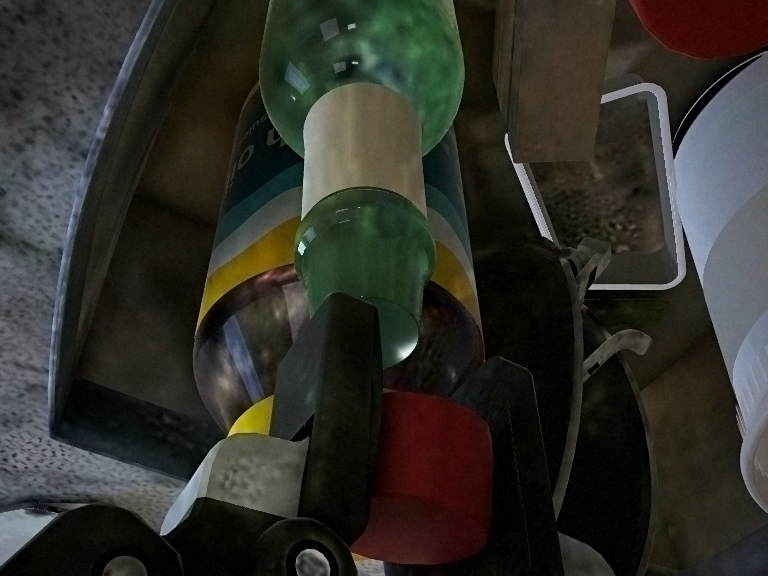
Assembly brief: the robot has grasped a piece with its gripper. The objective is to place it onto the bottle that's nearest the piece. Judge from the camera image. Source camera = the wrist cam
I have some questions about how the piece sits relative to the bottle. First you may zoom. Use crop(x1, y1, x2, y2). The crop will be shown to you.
crop(180, 136, 620, 576)
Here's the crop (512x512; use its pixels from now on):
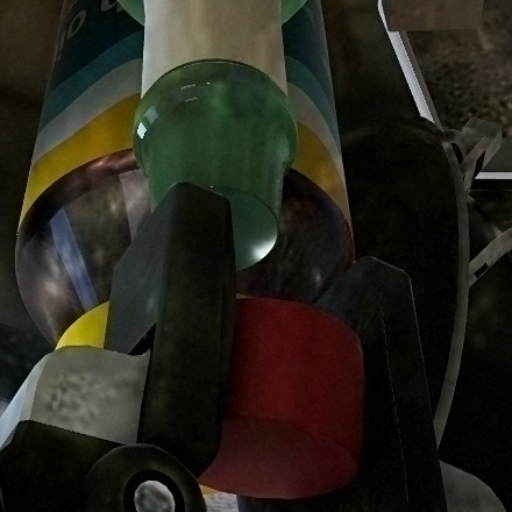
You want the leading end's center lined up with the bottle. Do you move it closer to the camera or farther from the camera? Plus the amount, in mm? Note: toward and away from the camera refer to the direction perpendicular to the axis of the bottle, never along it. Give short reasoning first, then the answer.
Leading end at (268, 346), bottle at (216, 232)
Gap along the axis ≈ 21.6 mm
Pushed straight on, it lands at (261, 220)
Its miss has a component of 11.2 px closer to the camera
Scale that way ≈ 4.98 px/mm
Offset = 11.2 / 4.98 = 2.2 mm
So: farther, 2.2 mm
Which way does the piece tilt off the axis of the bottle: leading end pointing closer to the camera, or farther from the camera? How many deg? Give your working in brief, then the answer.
If it were straight, the piece would be seen about 53° from end-on
It's seen about 62° from end-on
Its back end leans 62 - 53 = 9° farther from the camera, so its leading end points closer to the camera
So: closer, 9°
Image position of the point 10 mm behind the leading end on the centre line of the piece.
(260, 422)
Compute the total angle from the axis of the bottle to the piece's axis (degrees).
11°
